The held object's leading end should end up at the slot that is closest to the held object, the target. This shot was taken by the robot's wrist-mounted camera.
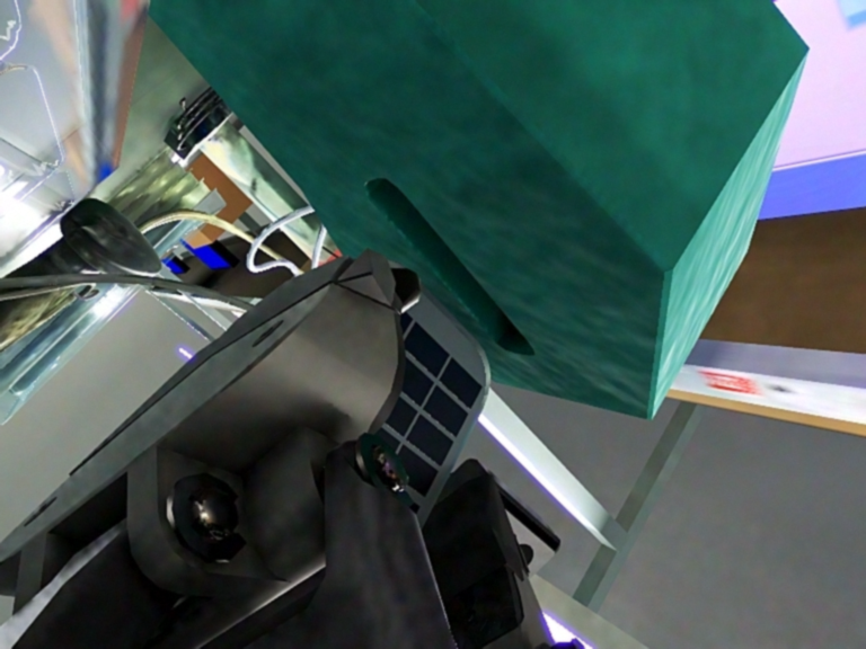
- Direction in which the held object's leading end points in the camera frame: [0.47, -0.80, 0.37]
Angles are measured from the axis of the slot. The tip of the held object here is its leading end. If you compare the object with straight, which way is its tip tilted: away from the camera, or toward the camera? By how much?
Away from the camera, 4.3 degrees
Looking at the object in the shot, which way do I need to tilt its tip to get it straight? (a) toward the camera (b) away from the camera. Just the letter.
a
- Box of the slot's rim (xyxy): [357, 174, 541, 357]
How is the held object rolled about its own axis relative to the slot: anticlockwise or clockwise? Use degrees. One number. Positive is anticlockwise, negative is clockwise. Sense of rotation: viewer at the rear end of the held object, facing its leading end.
-4.9
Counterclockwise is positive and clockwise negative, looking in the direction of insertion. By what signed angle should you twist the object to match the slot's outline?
+4.9°
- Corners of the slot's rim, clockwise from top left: (357, 185), (387, 174), (541, 357), (503, 351)
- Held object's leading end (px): (435, 306)
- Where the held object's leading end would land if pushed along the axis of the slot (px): (438, 302)
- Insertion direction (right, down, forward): [0.58, -0.75, 0.31]
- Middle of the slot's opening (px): (454, 276)
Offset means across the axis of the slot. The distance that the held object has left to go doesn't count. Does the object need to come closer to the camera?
Yes.
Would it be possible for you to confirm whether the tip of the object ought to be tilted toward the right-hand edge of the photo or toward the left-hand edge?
It ought to be tilted toward the right-hand edge.
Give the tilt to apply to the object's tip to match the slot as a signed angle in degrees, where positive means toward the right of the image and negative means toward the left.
+6.5°
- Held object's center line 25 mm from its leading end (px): (384, 390)
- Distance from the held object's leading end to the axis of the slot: 18.8 mm
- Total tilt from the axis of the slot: 7.8°
